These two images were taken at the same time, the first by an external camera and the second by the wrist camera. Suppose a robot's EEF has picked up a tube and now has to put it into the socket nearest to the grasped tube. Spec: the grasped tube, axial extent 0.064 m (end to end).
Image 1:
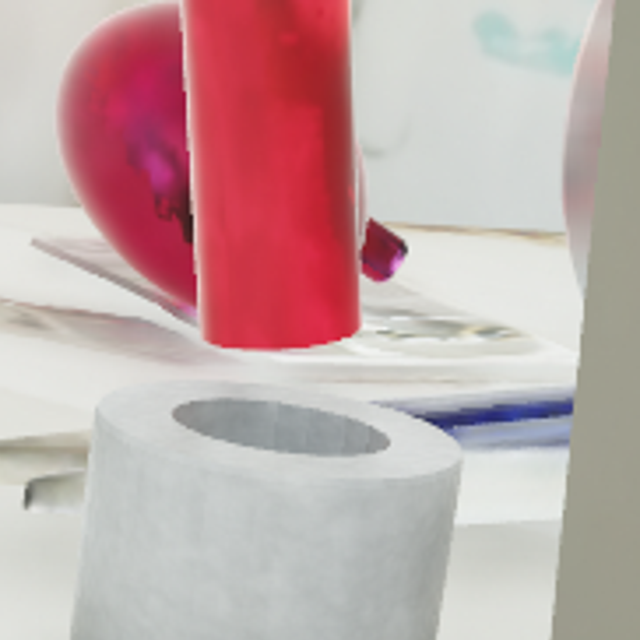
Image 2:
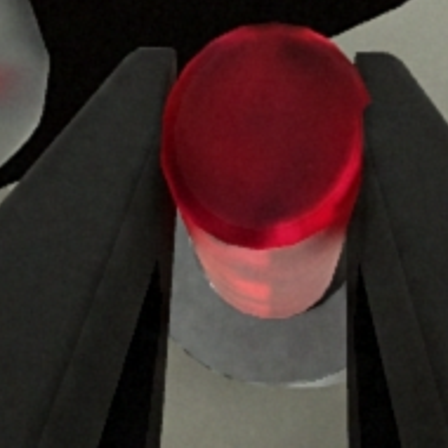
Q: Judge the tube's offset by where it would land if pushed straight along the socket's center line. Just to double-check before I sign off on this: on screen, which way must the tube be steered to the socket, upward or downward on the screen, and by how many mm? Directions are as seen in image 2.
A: Upward, 3.0 mm
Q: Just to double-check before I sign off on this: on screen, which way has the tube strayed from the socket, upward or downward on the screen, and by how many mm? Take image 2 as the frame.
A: Downward, 3.0 mm
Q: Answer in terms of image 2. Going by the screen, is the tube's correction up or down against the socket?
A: The correction is up on the screen.
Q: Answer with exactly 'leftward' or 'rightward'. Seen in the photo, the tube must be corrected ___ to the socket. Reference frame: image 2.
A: leftward
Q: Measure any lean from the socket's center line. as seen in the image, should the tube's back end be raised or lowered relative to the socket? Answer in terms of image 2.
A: it should be lowered.
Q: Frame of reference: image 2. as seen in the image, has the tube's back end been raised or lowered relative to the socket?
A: it's been raised.
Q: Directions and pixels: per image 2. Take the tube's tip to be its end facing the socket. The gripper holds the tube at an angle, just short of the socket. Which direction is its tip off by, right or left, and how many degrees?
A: Left, 7.4 degrees
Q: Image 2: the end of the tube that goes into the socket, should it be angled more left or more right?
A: right
